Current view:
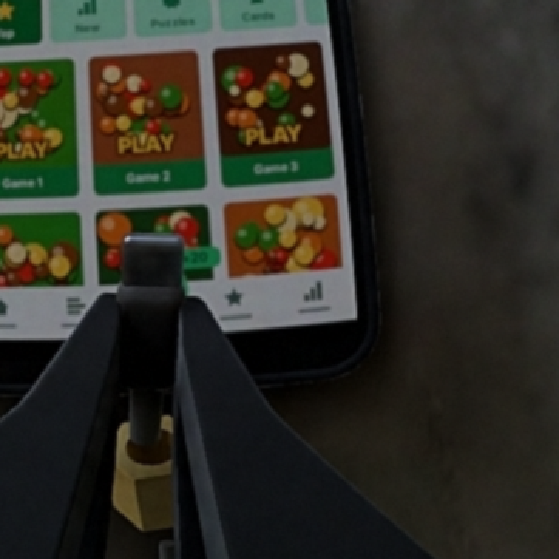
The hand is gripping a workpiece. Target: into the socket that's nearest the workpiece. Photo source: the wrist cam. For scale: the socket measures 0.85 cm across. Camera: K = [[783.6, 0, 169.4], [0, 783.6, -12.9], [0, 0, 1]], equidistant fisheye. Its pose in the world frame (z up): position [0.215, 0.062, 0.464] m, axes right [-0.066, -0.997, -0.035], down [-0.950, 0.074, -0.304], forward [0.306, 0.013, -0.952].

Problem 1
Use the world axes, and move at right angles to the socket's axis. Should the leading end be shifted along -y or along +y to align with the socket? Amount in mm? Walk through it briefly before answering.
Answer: Move right ≈ 0.9 mm, along [0.06, -0.99, -0.10]
Move farther from the camera ≈ 2.7 mm, along [0.52, 0.11, -0.85]
y: 0.9 × -0.99 + 2.7 × 0.11 = -0.6 mm
Answer: -y, 0.6 mm
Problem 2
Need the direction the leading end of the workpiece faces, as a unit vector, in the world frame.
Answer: [-0.85, 0.12, -0.52]
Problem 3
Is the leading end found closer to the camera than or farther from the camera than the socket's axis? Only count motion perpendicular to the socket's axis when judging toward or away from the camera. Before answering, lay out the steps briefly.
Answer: Leading end at [144, 434], socket at [152, 446]
Gap along the axis ≈ 5.8 mm
Pushed straight in, it lands at [148, 459]
Its miss has a component of 12.0 px closer to the camera
Scale that way ≈ 4.43 px/mm
Offset = 12.0 / 4.43 = 2.7 mm
Answer: closer
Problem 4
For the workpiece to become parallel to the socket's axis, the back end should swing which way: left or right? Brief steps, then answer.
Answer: Leading end at [144, 434]
30 mm back along its center line: [151, 280]
If it were straight, that would be at [123, 280]
The difference has a component of 27.7 px right
At about 7.6 px/mm, that's 27.7 / 7.6 = 3.6 mm
Its back end leans asin(3.6 / 30) = 7° that way, so its leading end points left
Answer: left
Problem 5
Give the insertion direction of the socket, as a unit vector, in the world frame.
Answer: [-0.85, 0.00, -0.52]
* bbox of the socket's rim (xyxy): [125, 428, 179, 465]
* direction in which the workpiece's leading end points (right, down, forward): [-0.05, 0.97, 0.24]
